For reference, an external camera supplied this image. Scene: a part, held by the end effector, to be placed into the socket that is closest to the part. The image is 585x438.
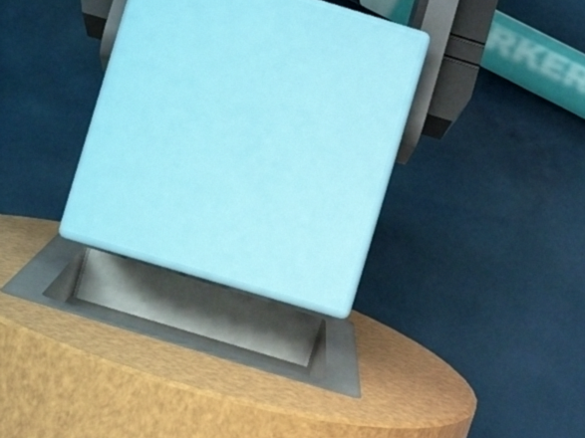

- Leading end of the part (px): x=209, y=277
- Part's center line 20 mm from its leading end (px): x=240, y=171
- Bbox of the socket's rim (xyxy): [40, 246, 326, 380]
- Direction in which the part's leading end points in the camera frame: [-0.28, 0.96, -0.02]
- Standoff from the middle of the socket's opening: 8.1 mm
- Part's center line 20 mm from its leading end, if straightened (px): x=241, y=172
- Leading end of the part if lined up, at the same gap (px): x=208, y=267
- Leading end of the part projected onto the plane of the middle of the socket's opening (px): x=196, y=319
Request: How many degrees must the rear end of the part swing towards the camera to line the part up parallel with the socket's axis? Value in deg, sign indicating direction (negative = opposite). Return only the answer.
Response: 10.2
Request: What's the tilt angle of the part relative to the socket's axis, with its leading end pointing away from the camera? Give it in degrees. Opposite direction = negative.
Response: -10.2
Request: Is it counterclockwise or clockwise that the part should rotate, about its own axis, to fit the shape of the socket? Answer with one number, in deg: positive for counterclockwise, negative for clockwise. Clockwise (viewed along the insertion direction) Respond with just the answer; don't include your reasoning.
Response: 1.4
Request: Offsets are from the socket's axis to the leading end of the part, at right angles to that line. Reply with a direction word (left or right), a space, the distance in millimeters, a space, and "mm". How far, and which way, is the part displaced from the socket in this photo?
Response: right 0.6 mm
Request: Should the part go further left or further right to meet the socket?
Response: left
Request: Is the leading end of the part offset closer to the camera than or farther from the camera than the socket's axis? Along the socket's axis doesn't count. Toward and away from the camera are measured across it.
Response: Closer
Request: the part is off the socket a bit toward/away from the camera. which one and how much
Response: toward, 8.9 mm
